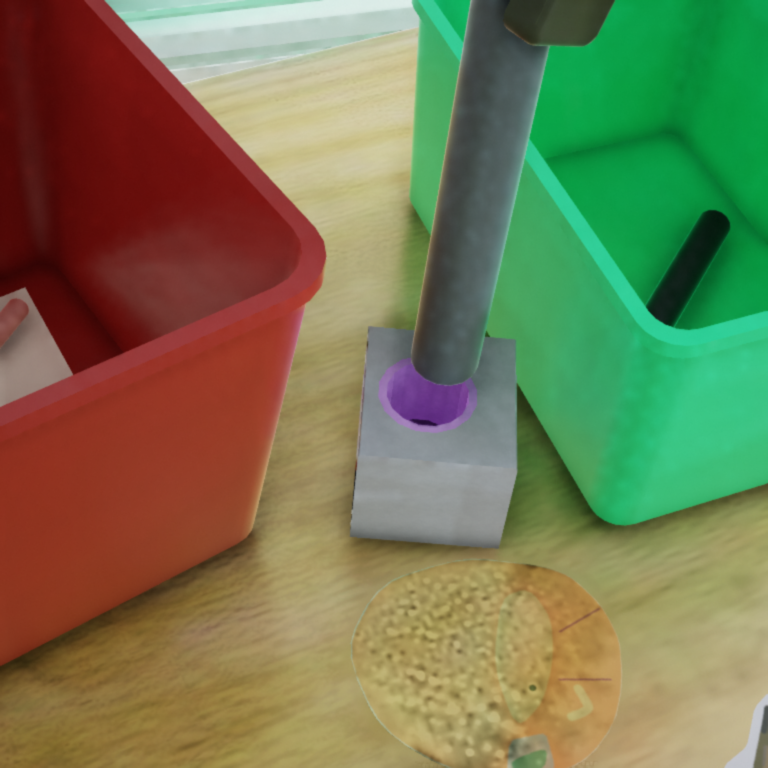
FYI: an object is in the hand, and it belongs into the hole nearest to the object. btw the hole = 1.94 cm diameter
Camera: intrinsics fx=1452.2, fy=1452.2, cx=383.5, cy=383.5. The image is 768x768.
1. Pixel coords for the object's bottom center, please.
(443, 363)

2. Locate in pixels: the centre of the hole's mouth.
(427, 393)

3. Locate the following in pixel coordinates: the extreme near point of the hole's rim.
(422, 425)

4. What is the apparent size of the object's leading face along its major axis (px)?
67 px

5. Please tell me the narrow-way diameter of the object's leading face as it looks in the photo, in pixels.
49 px

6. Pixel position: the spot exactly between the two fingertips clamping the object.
(511, 12)

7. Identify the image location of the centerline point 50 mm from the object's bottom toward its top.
(474, 204)

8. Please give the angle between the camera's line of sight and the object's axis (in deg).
42 degrees

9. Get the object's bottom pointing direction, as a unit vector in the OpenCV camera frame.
[-0.10, 0.65, 0.75]

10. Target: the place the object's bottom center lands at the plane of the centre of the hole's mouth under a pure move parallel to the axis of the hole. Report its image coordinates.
(439, 385)

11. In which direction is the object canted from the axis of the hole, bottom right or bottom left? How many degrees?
left, 1 degree

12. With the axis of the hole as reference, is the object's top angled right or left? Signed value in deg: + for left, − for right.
-1

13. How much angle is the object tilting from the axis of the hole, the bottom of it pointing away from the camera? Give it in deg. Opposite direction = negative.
-1

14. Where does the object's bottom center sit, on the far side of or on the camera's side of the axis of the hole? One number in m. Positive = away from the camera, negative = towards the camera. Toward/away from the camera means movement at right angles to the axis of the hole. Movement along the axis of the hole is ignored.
0.0029

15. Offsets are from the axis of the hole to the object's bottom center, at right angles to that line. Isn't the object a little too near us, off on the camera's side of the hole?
No

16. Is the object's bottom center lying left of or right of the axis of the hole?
right

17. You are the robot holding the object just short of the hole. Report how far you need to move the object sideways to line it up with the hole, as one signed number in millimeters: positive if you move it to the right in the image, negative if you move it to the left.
-2.5 mm

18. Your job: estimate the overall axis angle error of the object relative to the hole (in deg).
1 degree
